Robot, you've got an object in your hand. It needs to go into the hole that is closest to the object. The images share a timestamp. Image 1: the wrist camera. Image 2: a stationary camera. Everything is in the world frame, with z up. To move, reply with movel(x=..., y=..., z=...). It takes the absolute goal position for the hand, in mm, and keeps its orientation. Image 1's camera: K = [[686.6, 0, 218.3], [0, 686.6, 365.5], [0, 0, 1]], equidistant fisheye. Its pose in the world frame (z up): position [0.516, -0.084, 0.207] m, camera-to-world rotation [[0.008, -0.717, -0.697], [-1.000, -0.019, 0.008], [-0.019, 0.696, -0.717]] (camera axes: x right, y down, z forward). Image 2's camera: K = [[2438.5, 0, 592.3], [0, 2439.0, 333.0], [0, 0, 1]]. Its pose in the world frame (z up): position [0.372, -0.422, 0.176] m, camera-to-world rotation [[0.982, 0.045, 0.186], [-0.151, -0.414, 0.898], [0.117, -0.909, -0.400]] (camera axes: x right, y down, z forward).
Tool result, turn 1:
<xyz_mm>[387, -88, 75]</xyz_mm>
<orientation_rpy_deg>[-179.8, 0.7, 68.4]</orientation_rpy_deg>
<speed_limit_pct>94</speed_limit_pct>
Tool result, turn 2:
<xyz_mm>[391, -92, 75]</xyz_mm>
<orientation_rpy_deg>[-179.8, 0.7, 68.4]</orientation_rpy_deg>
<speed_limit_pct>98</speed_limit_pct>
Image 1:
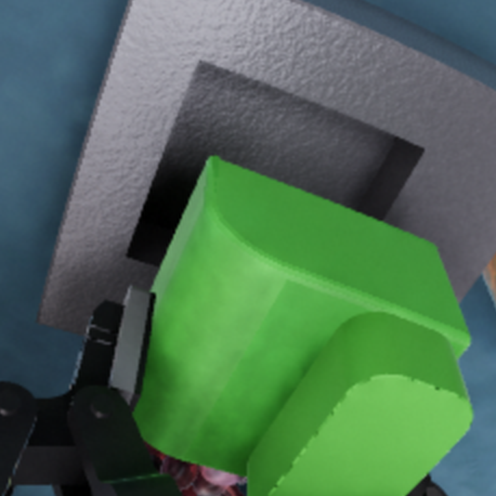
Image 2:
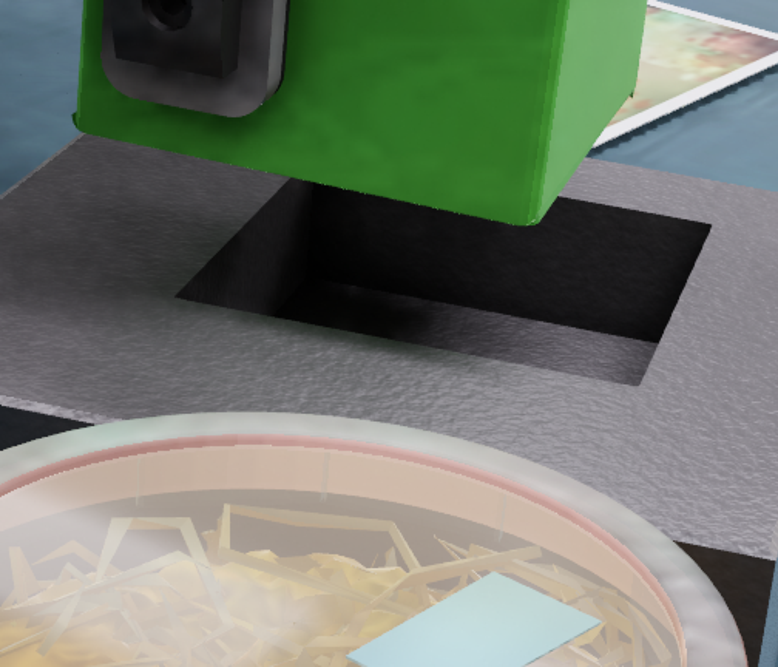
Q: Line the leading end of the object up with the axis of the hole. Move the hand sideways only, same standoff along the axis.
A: movel(x=406, y=-90, z=75)

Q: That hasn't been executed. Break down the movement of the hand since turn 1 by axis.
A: [4, -4, 0]

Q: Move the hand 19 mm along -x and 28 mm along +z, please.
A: movel(x=372, y=-92, z=103)
